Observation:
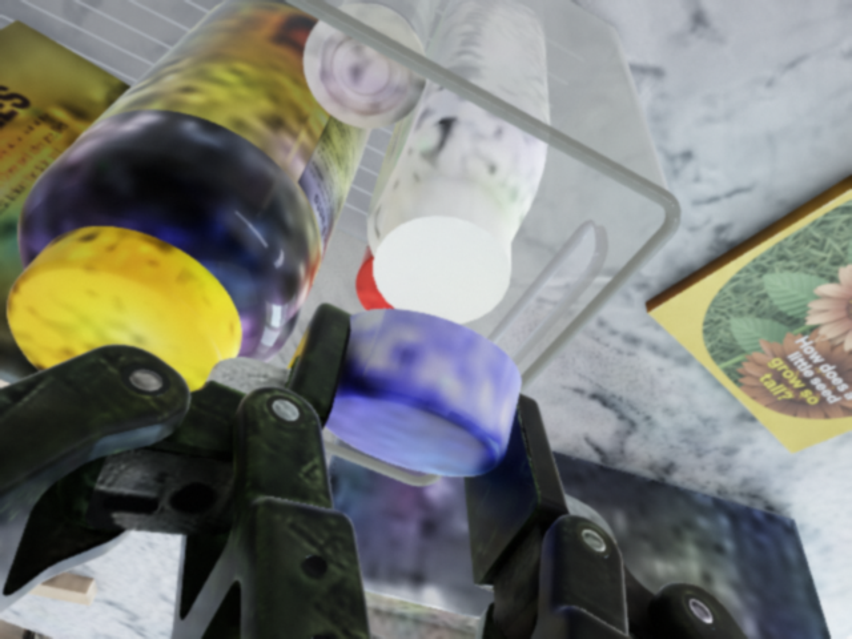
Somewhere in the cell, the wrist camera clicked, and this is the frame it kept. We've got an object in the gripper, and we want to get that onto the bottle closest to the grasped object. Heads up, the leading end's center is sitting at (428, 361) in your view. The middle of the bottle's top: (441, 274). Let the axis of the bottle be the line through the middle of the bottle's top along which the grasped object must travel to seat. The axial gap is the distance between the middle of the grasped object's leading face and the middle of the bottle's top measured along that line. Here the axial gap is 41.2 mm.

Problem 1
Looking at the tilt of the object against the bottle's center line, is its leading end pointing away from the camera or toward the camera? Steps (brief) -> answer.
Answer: Leading end at (428, 361)
10 mm back along its center line: (414, 404)
If it were straight, that would be at (422, 397)
The difference has a component of 10.8 px away from the camera
At about 3.37 px/mm, that's 10.8 / 3.37 = 3.2 mm
Its back end leans asin(3.2 / 10) = 19° that way, so its leading end points toward the camera
Answer: Toward
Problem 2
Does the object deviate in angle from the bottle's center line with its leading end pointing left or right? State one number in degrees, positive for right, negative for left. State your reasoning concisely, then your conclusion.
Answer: Leading end at (428, 361)
10 mm back along its center line: (414, 404)
If it were straight, that would be at (422, 397)
The difference has a component of 7.1 px left
At about 5.08 px/mm, that's 7.1 / 5.08 = 1.4 mm
Its back end leans asin(1.4 / 10) = 8° that way, so its leading end points right
Answer: +8
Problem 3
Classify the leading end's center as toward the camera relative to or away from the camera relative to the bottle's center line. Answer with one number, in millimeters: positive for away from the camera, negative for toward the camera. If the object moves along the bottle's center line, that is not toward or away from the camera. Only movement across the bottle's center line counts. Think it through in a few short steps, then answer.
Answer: Leading end at (428, 361), bottle at (441, 274)
Gap along the axis ≈ 41.2 mm
Pushed straight on, it lands at (446, 244)
Its miss has a component of 30.3 px toward the camera
Scale that way ≈ 3.15 px/mm
Offset = 30.3 / 3.15 = 9.6 mm
Answer: -9.6
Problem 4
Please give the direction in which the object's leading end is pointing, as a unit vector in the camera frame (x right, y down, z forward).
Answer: [0.28, -0.83, 0.48]
